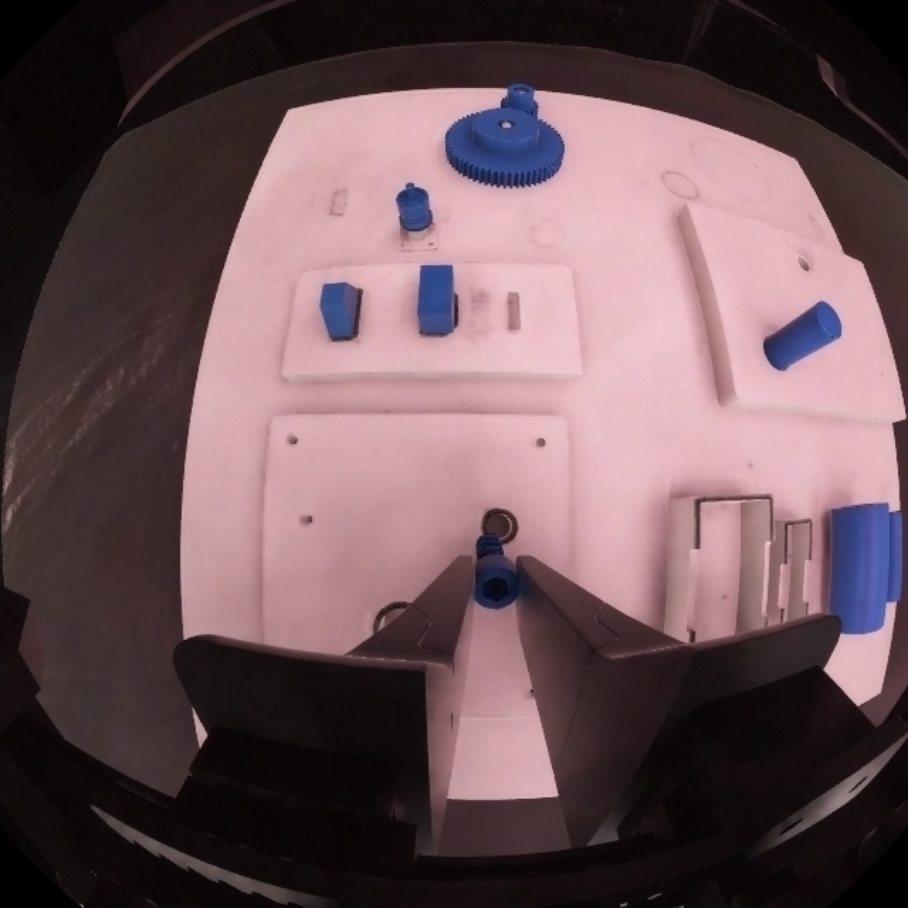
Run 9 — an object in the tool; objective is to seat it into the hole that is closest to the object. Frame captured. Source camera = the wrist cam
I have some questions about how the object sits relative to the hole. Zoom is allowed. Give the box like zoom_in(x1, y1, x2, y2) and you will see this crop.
zoom_in(410, 450, 560, 600)
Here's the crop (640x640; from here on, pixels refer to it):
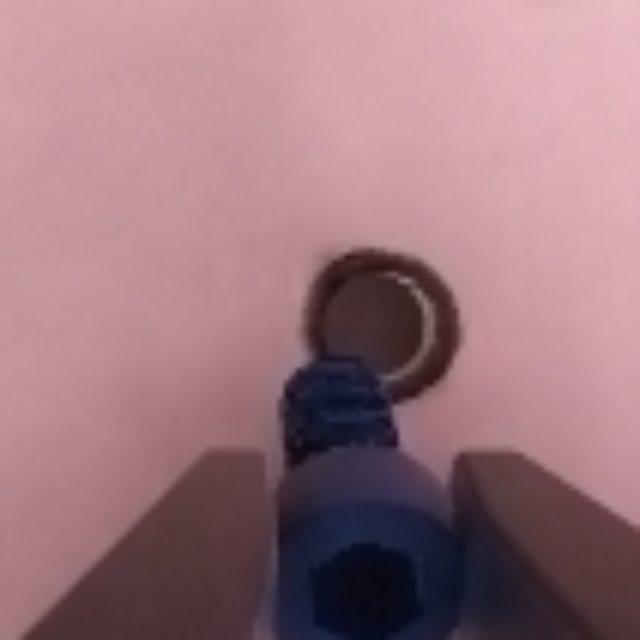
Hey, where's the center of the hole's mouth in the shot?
(379, 327)
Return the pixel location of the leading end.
(333, 401)
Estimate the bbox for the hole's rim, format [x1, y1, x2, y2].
[325, 271, 435, 382]
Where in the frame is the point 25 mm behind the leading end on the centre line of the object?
(362, 569)
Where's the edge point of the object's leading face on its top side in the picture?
(335, 350)
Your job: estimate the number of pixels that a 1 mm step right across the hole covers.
12.6
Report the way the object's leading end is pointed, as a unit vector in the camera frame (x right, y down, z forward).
[0.01, -0.20, 0.98]
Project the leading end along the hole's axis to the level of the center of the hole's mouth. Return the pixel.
(329, 394)
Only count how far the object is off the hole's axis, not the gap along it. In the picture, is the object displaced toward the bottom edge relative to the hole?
Yes
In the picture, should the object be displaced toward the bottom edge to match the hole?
No
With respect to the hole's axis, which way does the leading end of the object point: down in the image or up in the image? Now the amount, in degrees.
up, 21 degrees
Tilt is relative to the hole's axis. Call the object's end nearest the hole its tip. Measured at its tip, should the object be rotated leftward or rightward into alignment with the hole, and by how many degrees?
Rightward, 2°
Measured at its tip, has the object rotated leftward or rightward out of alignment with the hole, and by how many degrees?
Leftward, 2°
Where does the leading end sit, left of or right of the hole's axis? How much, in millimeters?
left, 4.0 mm
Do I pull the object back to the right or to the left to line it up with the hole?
right
